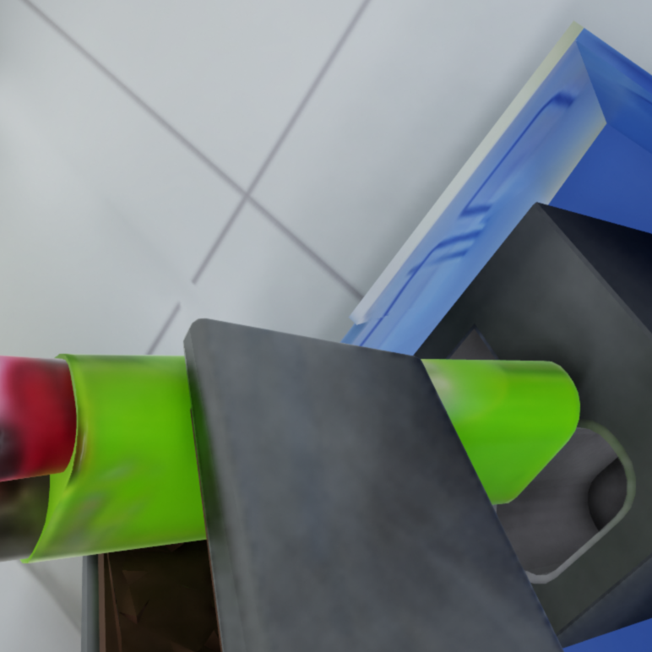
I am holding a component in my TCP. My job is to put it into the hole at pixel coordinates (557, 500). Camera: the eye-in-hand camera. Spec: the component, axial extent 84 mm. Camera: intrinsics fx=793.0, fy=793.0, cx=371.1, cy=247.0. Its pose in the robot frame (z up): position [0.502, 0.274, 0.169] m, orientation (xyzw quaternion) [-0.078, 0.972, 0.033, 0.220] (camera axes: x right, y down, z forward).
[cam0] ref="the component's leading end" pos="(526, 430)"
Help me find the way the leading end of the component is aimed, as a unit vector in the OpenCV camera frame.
[0.79, 0.11, 0.61]

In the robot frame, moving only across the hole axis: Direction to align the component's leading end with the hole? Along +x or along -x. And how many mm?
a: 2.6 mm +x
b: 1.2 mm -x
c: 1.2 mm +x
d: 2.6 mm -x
d

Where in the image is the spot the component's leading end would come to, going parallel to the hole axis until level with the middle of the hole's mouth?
(554, 429)

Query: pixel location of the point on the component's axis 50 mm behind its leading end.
(232, 445)

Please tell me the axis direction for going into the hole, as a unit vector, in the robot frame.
[-0.41, 0.09, -0.91]

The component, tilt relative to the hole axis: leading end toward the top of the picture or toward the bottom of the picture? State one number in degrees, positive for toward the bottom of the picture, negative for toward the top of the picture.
0

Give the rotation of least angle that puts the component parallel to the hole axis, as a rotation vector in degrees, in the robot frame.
[2, -3, -1]

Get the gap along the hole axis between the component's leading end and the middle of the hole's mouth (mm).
7.2 mm

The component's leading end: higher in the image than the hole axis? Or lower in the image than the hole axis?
higher

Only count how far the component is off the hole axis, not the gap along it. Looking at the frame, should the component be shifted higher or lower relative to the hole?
Lower

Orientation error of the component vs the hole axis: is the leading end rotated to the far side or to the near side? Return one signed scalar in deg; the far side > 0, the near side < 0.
-4
